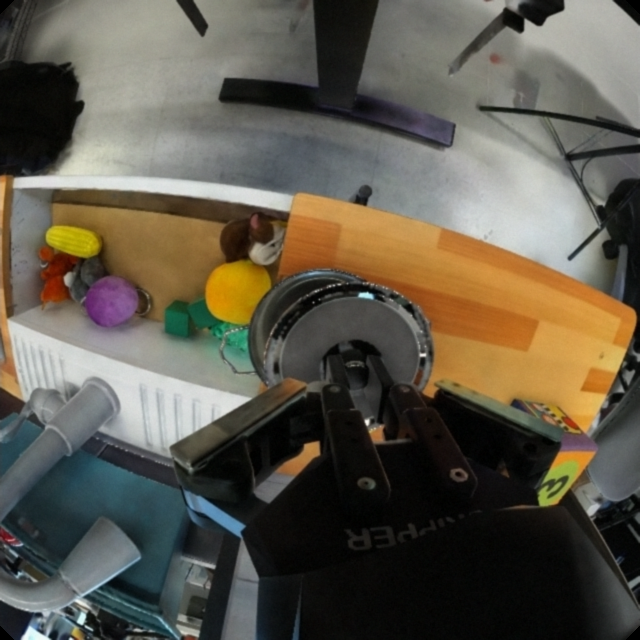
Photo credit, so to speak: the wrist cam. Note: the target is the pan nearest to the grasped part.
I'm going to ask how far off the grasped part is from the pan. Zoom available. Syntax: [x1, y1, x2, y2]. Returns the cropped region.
[180, 240, 520, 580]
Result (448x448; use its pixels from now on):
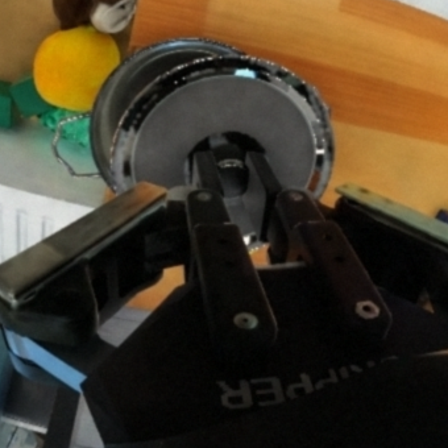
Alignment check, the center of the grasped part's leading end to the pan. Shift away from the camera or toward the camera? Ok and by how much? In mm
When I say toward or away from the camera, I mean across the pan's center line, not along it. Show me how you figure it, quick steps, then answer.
Leading end at (225, 166), pan at (189, 141)
Gap along the axis ≈ 23.0 mm
Pushed straight on, it lands at (221, 145)
Its miss has a component of 7.3 px away from the camera
Scale that way ≈ 1.89 px/mm
Offset = 7.3 / 1.89 = 3.9 mm
Answer: Toward, 3.9 mm
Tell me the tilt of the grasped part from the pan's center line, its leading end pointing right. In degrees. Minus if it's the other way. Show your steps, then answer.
Leading end at (225, 166)
10 mm back along its center line: (229, 177)
If it were straight, that would be at (227, 177)
The difference has a component of 1.3 px right
At about 2.43 px/mm, that's 1.3 / 2.43 = 0.5 mm
Its back end leans asin(0.5 / 10) = 3° that way, so its leading end points left
Answer: -3
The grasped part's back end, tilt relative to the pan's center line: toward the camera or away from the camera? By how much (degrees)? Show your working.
Leading end at (225, 166)
10 mm back along its center line: (229, 177)
If it were straight, that would be at (227, 177)
The difference has a component of 0.7 px away from the camera
At about 2.12 px/mm, that's 0.7 / 2.12 = 0.3 mm
Its back end leans asin(0.3 / 10) = 2° that way, so its leading end points toward the camera
Answer: Away, 2 degrees
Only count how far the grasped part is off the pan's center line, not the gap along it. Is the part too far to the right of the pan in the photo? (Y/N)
Y
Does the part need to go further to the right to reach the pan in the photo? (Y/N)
N
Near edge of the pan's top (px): (177, 37)
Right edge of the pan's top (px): (291, 130)
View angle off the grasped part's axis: 30 degrees
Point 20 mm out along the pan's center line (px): (189, 159)
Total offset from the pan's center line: 15.7 mm
